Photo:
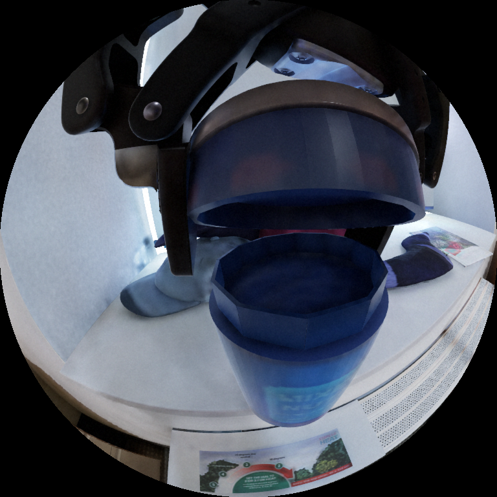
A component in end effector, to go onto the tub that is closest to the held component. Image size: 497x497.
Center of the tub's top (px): (299, 255)
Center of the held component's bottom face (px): (306, 222)
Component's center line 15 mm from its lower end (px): (303, 178)
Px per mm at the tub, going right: 2.6
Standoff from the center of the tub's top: 13.6 mm
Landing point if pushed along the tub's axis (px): (307, 260)
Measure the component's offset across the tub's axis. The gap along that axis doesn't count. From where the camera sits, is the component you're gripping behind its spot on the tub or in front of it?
In front
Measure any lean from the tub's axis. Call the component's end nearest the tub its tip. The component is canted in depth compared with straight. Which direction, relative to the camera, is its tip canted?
Toward the camera
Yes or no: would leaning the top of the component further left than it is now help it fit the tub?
yes
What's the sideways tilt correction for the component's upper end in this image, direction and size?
Left, 2°
